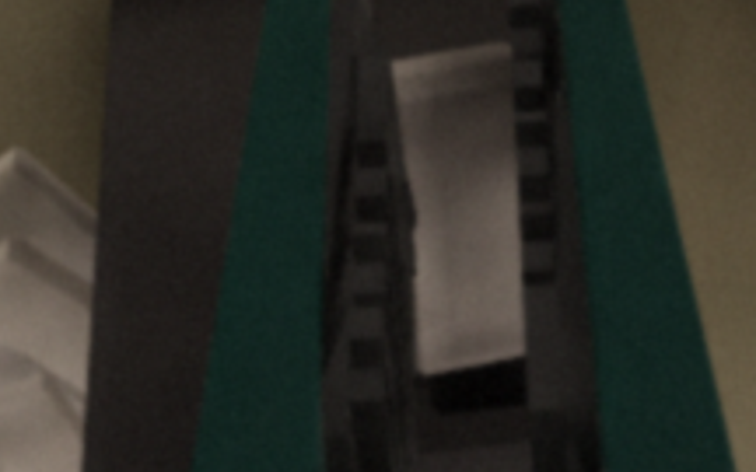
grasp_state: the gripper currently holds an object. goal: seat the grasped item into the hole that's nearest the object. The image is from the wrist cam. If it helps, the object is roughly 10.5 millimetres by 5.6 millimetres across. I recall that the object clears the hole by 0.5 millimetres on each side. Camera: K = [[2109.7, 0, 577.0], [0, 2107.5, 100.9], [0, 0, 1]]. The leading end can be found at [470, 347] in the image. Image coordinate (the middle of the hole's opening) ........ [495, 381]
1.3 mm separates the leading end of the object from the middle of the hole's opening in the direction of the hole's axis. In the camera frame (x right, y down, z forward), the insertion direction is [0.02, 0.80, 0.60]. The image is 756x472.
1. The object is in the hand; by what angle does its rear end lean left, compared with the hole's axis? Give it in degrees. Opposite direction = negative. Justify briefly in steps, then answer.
Leading end at [470, 347]
30 mm back along its center line: [454, 89]
If it were straight, that would be at [450, 70]
The difference has a component of 2.8 px right
At about 12.68 px/mm, that's 2.8 / 12.68 = 0.2 mm
Its rear end leans asin(0.2 / 30) = 0° that way
Final answer: 0
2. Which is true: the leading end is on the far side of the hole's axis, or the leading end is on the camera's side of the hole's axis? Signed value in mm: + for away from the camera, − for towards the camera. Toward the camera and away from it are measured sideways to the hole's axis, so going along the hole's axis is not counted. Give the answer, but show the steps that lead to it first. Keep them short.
Leading end at [470, 347], hole at [495, 381]
Gap along the axis ≈ 1.3 mm
Pushed straight in, it lands at [471, 358]
Its miss has a component of 25.0 px away from the camera
Scale that way ≈ 7.93 px/mm
Offset = 25.0 / 7.93 = 3.2 mm
Final answer: 3.2
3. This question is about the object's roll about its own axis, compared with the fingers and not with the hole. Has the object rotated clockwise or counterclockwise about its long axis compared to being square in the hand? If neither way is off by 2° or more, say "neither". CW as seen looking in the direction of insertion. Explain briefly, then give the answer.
Across its leading end, its midline runs from [412, 359] to [528, 335]
Square in the fingers, that would run from [410, 350] to [530, 343]
So it's rolled about 11° counterclockwise
Final answer: counterclockwise
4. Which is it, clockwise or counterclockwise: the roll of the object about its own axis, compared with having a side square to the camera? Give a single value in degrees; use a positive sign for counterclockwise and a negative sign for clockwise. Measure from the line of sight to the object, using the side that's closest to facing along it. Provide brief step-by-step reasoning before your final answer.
Across its leading end, its midline runs from [412, 359] to [528, 335]
Square to the camera, that would run from [410, 351] to [530, 343]
So it's rolled about 10° counterclockwise
Final answer: 10
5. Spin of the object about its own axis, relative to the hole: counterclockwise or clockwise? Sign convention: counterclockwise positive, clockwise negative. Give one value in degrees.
7
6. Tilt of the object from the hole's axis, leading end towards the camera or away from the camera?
away
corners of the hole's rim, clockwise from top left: [425, 363], [555, 348], [566, 400], [432, 416]
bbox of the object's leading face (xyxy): [405, 312, 536, 382]
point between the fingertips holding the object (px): [453, 56]
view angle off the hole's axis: 46°
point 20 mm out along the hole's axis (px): [483, 204]
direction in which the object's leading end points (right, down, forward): [0.01, 0.75, 0.66]
